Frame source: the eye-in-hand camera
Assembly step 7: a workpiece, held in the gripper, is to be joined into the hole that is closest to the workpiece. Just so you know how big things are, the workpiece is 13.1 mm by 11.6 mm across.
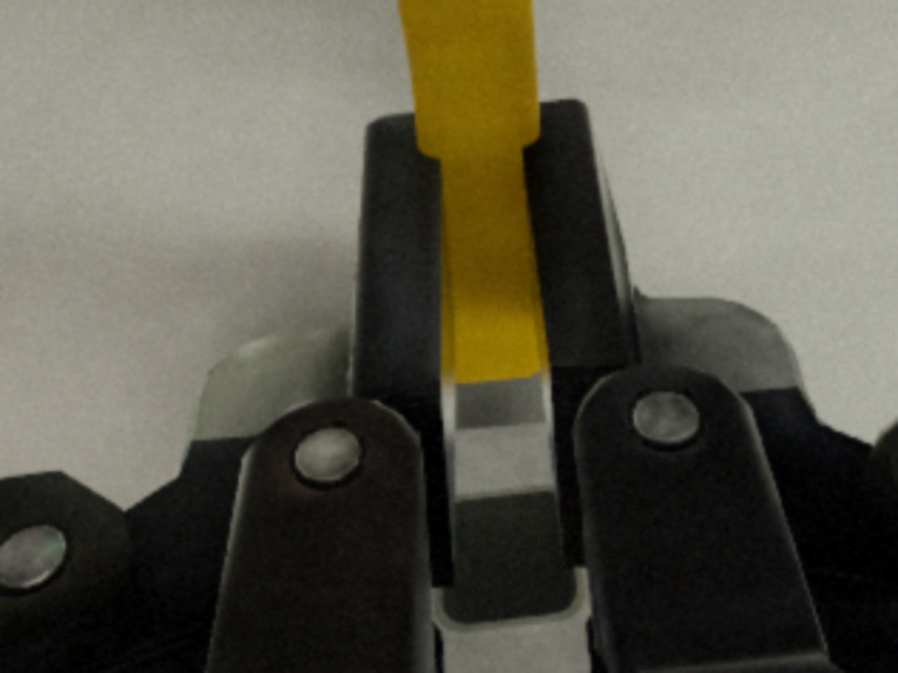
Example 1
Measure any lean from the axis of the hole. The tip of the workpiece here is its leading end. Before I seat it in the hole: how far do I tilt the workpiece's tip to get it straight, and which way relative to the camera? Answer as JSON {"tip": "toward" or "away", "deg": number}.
{"tip": "toward", "deg": 3}
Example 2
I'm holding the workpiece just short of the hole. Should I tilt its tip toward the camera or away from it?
Toward the camera.
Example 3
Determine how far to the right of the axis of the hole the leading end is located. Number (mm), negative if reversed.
-0.1
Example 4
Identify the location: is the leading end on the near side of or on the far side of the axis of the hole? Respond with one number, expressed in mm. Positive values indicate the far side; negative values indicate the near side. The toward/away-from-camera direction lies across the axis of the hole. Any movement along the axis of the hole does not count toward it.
6.2
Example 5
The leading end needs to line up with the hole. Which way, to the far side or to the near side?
Near side
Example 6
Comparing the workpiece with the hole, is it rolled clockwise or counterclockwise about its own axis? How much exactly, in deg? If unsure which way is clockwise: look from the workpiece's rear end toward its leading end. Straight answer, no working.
Clockwise, 2°
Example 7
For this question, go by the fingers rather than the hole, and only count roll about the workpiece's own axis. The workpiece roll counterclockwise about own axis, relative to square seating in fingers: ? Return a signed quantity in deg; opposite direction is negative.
-2
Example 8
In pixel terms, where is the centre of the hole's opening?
[507, 554]
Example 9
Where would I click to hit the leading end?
[493, 347]
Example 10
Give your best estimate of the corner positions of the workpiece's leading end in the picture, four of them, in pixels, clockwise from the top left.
[445, 309], [538, 302], [544, 387], [445, 394]
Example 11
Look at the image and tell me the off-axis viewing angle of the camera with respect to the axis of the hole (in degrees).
38°
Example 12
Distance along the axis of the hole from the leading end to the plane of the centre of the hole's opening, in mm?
24.9 mm
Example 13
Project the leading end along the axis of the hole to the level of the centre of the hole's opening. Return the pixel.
[504, 508]
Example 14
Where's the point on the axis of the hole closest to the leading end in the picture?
[497, 391]
